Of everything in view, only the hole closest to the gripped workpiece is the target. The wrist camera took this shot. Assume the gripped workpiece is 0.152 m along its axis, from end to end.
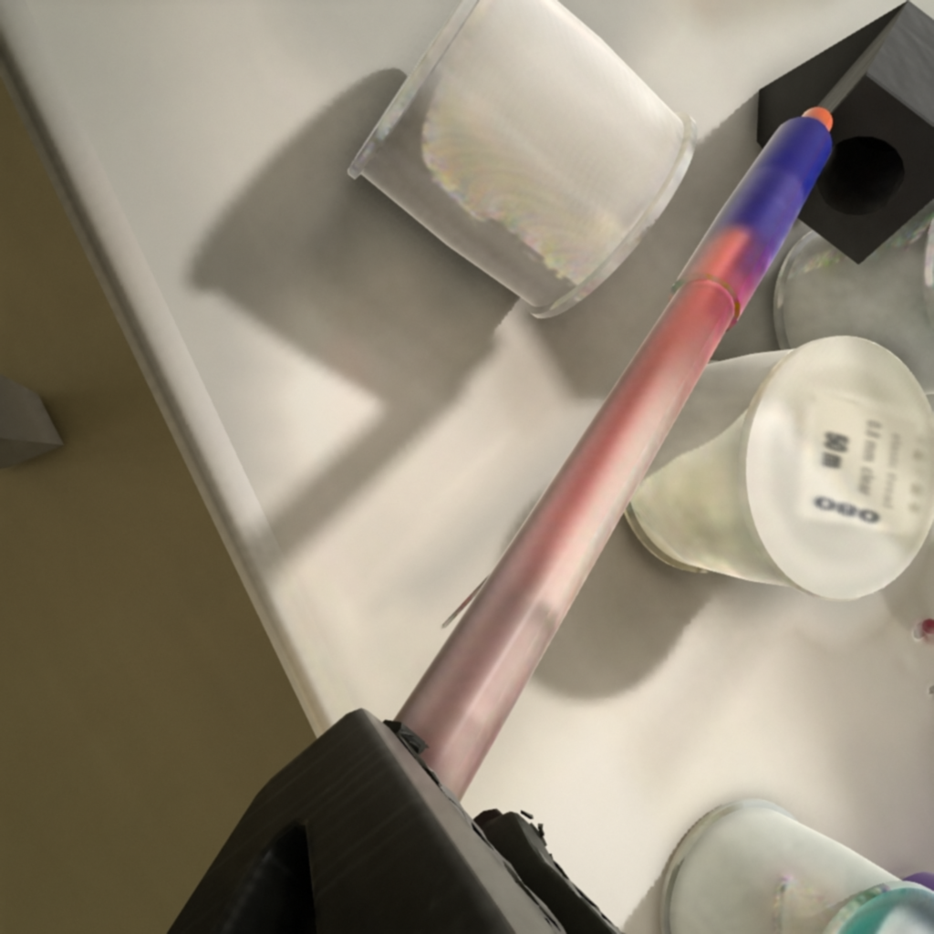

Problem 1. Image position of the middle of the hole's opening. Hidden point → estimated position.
[858, 177]
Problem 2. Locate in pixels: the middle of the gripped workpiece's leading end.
[817, 119]
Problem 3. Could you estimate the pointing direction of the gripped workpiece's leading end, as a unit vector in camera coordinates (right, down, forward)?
[0.49, -0.65, 0.58]
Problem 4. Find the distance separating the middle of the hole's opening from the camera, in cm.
18.1 cm
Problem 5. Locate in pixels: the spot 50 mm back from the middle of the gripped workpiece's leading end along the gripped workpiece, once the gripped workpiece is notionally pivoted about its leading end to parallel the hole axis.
[731, 259]
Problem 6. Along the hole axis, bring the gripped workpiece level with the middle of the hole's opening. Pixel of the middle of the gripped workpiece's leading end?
[830, 99]
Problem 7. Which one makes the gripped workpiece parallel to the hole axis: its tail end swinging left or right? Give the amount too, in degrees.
0°
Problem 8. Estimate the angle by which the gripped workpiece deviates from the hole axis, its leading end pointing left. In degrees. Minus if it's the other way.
0
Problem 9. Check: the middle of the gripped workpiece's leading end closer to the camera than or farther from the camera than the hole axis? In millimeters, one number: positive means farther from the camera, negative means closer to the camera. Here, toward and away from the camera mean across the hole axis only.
-11.1
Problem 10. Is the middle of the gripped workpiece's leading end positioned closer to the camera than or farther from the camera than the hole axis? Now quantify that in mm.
Closer, 11.1 mm
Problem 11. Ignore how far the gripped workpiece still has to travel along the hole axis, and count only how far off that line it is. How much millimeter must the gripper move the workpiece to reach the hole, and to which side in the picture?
11.5 mm to the right
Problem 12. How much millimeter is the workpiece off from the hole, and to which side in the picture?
11.5 mm to the left
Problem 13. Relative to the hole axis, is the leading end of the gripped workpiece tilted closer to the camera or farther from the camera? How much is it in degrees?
Farther, 1°
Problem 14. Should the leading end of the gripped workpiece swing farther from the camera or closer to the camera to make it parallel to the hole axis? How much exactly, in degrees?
Closer, 1°
